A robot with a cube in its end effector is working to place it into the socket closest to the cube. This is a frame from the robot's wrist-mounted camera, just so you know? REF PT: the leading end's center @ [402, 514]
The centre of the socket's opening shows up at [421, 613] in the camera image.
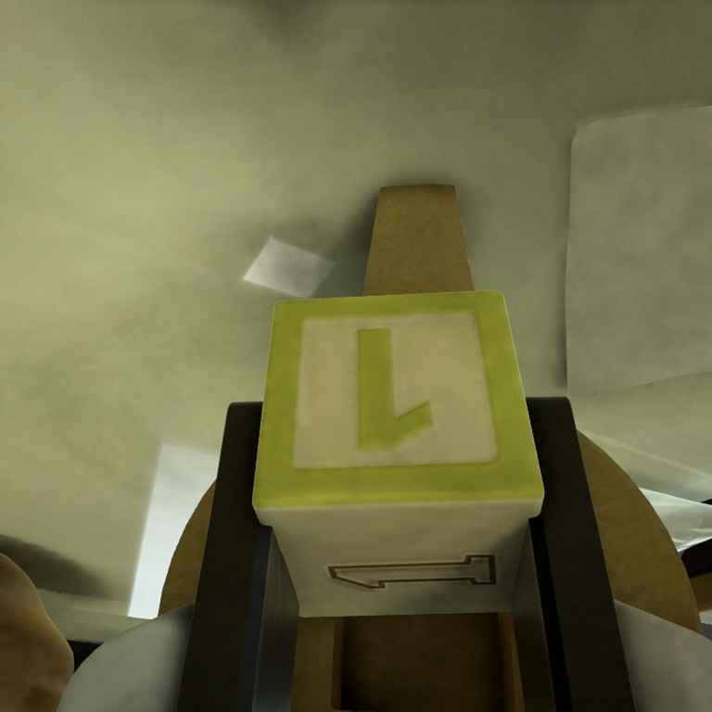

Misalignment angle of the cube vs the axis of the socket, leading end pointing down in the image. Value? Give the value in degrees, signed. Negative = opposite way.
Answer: 11

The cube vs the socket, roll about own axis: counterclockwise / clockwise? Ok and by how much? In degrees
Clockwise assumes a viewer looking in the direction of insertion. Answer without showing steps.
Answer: 3° counterclockwise

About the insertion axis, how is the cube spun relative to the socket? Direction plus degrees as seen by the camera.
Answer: CCW 3°

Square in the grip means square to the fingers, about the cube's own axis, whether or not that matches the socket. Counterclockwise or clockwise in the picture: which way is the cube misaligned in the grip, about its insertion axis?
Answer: counterclockwise

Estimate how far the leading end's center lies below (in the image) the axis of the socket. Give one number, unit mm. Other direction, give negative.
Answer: -7

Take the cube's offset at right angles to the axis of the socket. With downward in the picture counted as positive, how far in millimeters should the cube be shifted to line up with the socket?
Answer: +7 mm
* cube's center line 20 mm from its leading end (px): [398, 432]
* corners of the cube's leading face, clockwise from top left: [306, 433], [490, 425], [520, 614], [295, 620]

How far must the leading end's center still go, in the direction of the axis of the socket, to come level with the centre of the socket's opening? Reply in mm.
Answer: Can't tell exactly when looking along the axis: probably 29 to 43 mm. A look from the side would settle it.
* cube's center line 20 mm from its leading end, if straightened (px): [399, 460]
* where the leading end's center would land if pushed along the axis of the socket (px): [405, 574]
